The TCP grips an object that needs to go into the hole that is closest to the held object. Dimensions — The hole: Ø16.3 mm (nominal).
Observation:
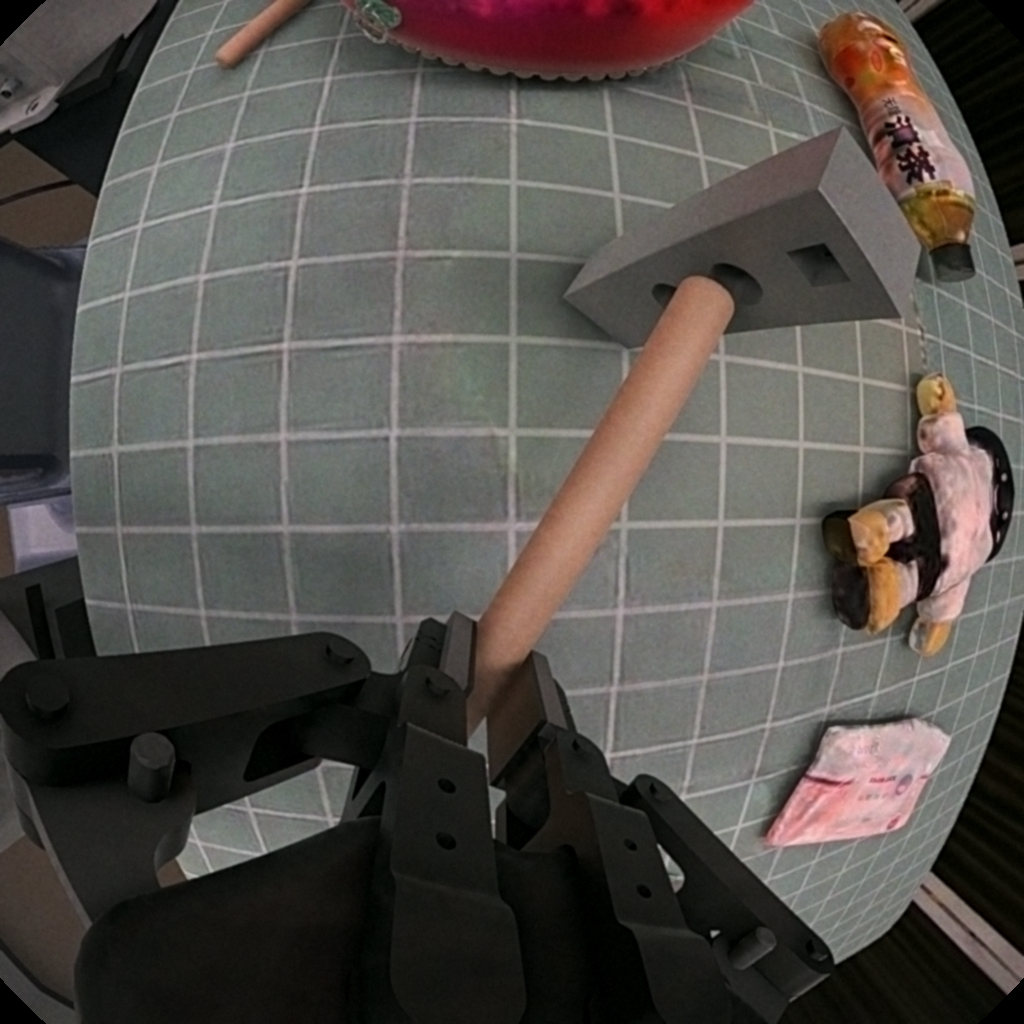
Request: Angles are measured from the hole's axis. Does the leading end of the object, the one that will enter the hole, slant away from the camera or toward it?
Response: toward
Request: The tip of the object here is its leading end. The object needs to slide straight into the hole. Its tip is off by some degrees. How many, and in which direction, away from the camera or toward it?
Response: 5 degrees, toward the camera.
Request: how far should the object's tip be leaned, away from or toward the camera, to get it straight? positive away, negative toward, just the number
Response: +5°
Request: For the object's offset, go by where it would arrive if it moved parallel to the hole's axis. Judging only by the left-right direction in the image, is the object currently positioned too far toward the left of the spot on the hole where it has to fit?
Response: Yes
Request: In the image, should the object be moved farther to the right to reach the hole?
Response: Yes
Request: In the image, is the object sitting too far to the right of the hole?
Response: No
